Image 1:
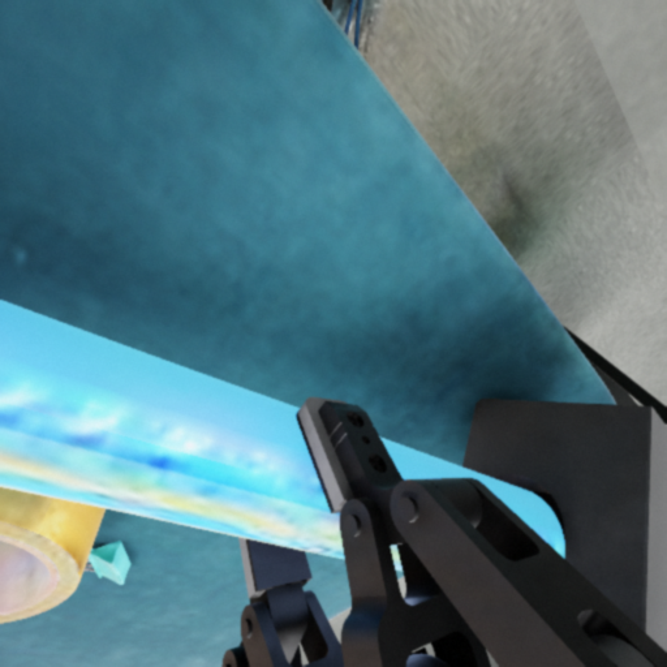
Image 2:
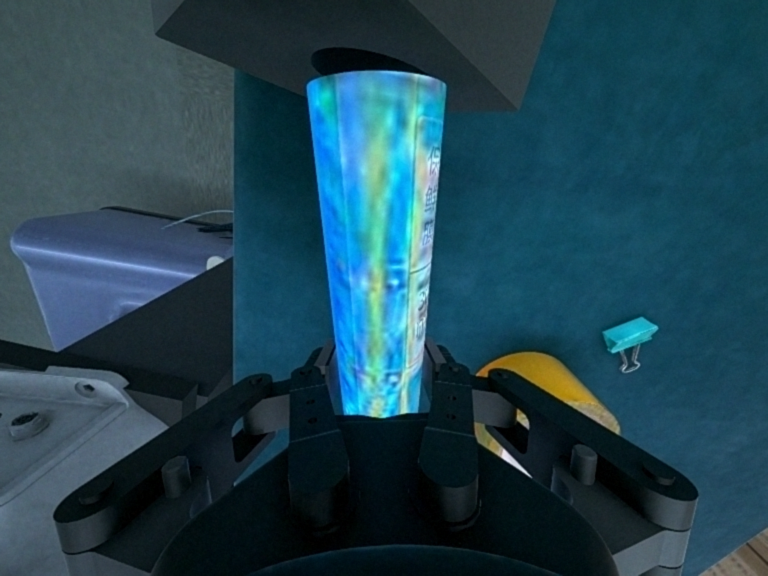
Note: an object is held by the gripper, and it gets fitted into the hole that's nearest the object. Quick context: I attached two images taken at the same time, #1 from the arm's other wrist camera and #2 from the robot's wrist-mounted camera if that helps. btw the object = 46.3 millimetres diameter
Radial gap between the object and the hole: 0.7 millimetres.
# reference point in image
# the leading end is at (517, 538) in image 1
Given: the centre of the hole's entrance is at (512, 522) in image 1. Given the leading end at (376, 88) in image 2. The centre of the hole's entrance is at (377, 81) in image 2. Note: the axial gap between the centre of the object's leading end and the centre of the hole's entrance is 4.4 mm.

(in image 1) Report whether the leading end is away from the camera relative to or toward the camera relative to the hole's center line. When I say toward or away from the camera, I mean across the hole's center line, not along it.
toward
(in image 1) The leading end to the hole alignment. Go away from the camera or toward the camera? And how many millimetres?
away, 6.8 mm
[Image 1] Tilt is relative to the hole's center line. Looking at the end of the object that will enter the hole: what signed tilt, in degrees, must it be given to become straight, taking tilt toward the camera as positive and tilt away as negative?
-10°
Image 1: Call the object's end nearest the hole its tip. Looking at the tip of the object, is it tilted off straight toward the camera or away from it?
Toward
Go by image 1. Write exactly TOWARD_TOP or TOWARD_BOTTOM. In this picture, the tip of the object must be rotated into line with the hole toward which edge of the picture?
TOWARD_BOTTOM
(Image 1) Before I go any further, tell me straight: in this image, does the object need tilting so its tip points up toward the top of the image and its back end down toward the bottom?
No
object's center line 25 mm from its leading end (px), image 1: (481, 528)
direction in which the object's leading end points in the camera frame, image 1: [0.85, 0.39, 0.36]
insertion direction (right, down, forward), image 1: [0.72, 0.50, 0.49]
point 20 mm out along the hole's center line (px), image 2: (368, 142)
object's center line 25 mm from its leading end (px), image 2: (377, 169)
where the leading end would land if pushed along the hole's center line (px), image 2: (379, 72)
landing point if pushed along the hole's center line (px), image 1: (522, 540)
